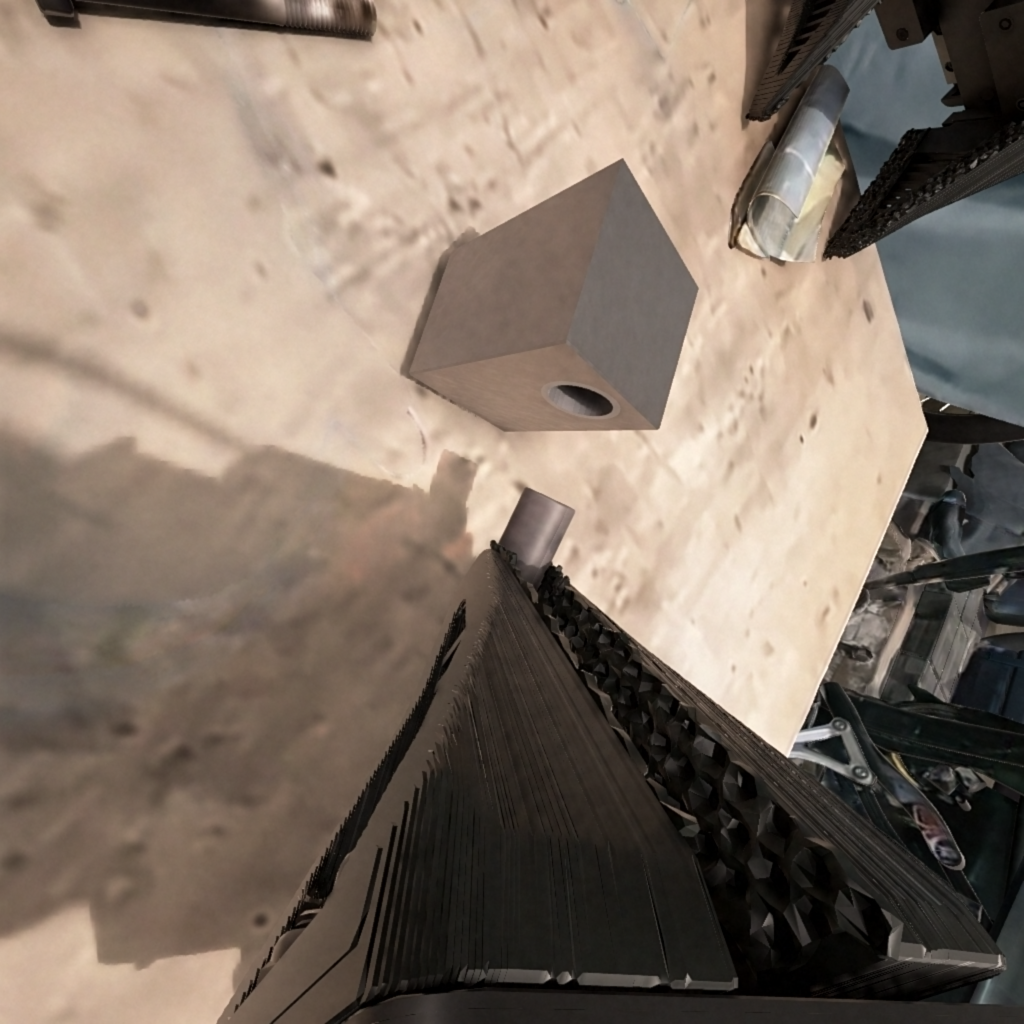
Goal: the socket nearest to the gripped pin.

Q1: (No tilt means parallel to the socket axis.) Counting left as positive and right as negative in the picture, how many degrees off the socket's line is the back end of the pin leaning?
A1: 9°

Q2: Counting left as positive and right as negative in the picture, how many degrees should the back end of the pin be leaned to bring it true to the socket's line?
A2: -9°

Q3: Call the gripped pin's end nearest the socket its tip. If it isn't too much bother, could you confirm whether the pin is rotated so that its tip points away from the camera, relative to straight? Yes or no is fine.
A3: No

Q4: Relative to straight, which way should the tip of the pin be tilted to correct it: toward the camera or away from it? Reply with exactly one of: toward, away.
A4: away

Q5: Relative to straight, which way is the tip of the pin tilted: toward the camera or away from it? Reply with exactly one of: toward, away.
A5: toward
